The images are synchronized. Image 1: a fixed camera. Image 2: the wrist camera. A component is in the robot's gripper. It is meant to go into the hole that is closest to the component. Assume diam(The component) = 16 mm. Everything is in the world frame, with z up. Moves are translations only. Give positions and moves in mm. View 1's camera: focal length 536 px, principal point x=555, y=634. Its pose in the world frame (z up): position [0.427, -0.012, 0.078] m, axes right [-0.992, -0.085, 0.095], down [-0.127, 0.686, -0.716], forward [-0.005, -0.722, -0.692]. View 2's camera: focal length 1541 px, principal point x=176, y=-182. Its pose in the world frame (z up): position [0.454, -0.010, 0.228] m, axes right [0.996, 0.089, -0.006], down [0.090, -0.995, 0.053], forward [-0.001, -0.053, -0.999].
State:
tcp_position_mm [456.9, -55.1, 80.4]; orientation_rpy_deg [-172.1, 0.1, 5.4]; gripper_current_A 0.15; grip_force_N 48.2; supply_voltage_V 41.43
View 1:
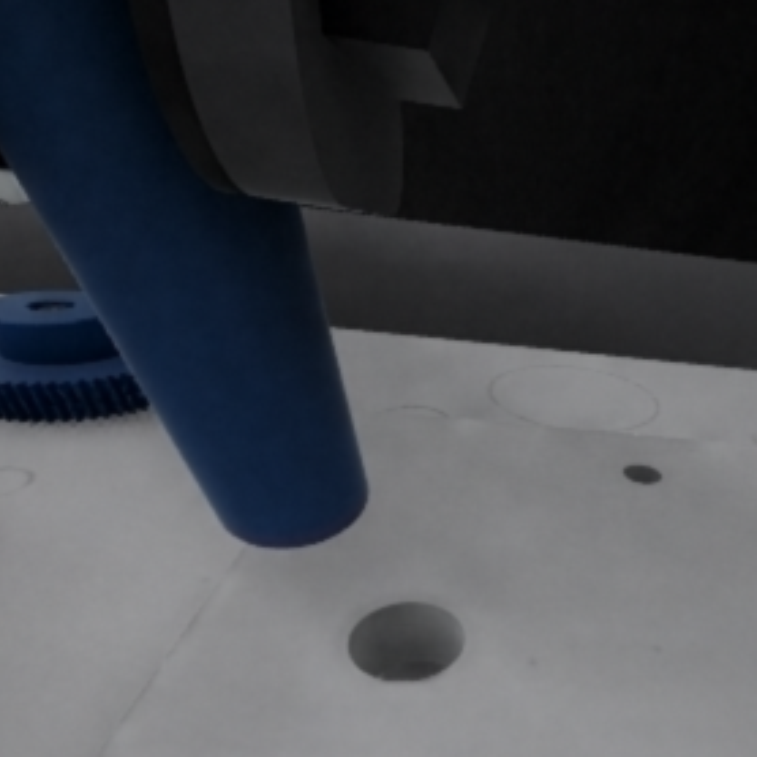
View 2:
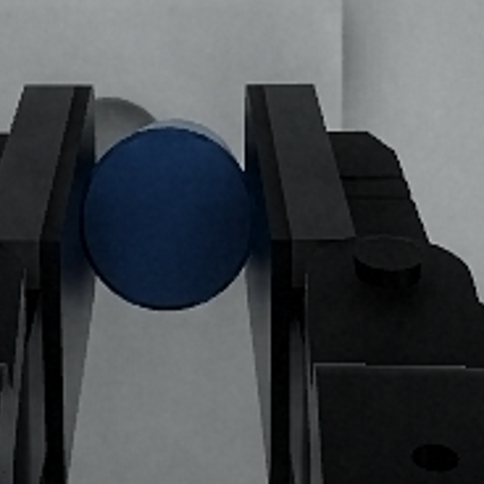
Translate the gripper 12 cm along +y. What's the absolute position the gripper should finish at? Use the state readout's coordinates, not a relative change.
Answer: [456.9, 64.9, 80.4]
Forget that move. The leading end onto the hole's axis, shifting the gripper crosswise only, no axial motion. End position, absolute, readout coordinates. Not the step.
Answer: [447.9, -59.5, 80.4]
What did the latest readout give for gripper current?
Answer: 0.15 A
